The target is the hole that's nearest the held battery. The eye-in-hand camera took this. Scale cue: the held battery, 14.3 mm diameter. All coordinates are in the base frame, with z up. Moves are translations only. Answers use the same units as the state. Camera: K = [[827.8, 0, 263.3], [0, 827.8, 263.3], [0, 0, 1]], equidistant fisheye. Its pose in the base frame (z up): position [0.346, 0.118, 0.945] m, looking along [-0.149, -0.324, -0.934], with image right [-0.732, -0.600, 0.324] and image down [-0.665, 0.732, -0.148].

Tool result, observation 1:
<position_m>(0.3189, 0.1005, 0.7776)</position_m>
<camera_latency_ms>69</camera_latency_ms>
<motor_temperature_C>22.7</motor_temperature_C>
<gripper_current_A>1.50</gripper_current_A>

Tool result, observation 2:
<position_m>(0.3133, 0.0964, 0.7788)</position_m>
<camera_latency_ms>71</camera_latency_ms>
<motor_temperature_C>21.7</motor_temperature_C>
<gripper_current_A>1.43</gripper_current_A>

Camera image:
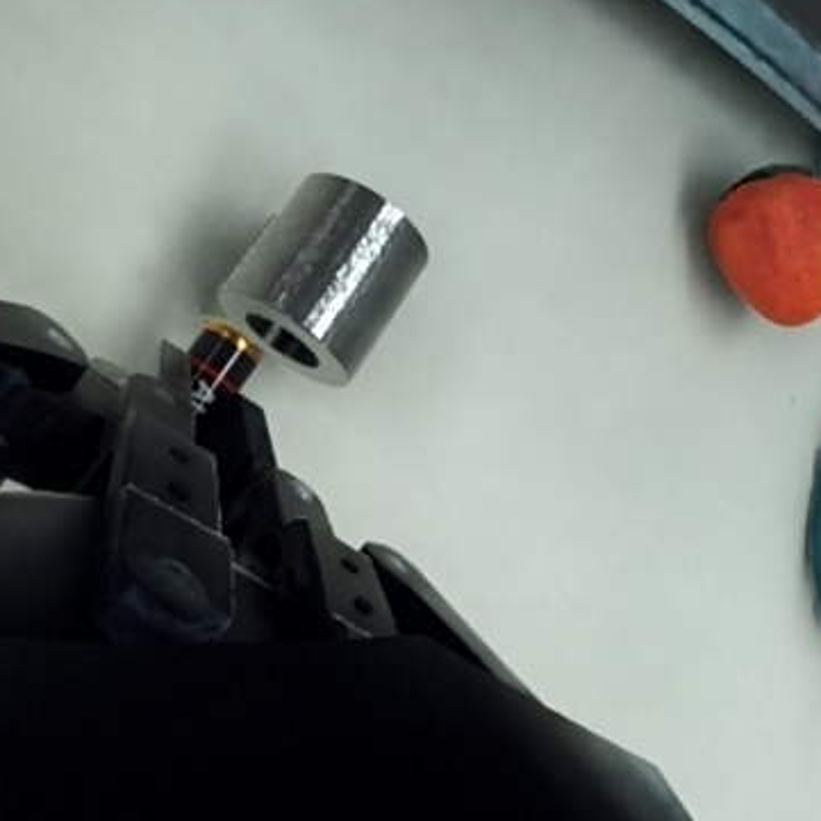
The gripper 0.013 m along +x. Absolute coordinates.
(0.3263, 0.0964, 0.7788)
